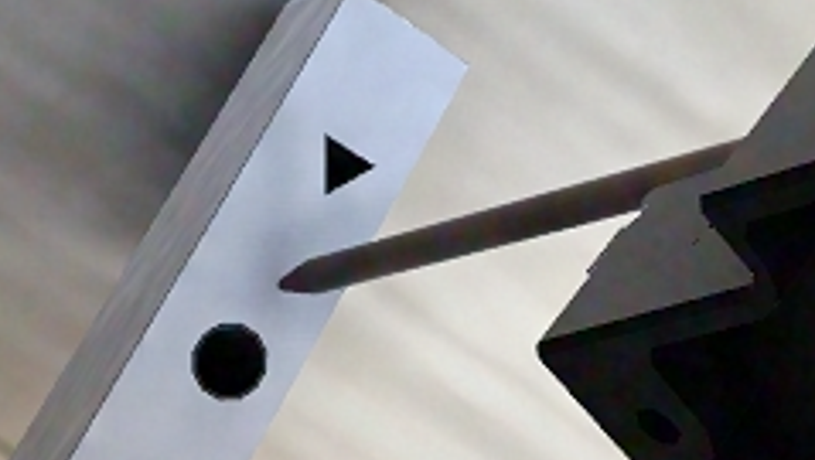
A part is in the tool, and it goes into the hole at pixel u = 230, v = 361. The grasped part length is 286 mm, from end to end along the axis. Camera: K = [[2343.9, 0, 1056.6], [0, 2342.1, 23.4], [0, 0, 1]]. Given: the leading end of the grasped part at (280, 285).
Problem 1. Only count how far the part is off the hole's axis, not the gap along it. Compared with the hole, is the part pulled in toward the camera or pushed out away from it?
Pushed out
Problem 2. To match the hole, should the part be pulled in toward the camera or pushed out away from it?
Pulled in
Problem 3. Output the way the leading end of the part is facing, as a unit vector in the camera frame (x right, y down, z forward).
[-0.72, 0.21, 0.66]
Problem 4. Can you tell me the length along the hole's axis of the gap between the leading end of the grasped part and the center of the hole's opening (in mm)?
1.2 mm
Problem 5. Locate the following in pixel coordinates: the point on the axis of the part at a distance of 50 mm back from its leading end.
(483, 230)
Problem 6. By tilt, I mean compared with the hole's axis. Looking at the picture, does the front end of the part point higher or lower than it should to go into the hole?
lower
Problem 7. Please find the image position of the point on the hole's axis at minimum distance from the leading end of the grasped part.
(233, 361)
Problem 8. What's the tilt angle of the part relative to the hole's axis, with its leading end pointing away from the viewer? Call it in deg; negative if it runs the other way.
-5.7
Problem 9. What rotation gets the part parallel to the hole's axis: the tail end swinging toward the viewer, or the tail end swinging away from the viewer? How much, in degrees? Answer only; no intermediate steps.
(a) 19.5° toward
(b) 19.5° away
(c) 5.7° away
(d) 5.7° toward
d
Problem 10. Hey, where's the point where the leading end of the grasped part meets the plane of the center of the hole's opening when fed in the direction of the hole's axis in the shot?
(277, 286)
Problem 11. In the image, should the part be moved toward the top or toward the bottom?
Bottom
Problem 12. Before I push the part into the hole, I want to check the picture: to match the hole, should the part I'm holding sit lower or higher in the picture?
lower
